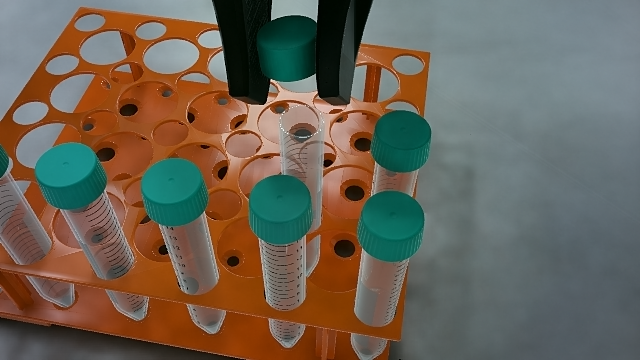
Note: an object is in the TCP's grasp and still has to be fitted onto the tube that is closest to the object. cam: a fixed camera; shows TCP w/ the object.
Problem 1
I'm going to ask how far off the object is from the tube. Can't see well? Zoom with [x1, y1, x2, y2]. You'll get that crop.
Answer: [220, 10, 390, 180]
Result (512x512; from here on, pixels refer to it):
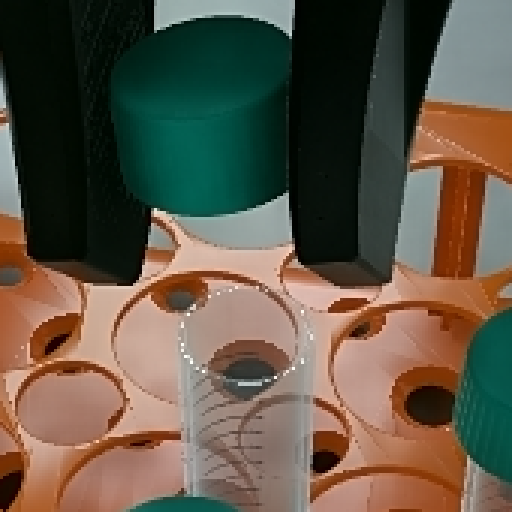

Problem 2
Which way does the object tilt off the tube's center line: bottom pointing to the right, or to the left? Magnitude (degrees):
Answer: right, 8.8°

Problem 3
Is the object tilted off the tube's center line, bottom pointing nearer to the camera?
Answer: yes

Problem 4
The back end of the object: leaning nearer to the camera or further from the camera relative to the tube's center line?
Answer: further
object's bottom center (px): (221,156)
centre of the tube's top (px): (246,334)
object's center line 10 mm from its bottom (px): (205,75)
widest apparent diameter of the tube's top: 140 px
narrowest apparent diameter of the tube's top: 102 px
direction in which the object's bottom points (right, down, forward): [0.14, 0.69, 0.71]
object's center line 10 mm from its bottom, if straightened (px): (220,81)
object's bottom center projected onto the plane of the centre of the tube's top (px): (225,331)
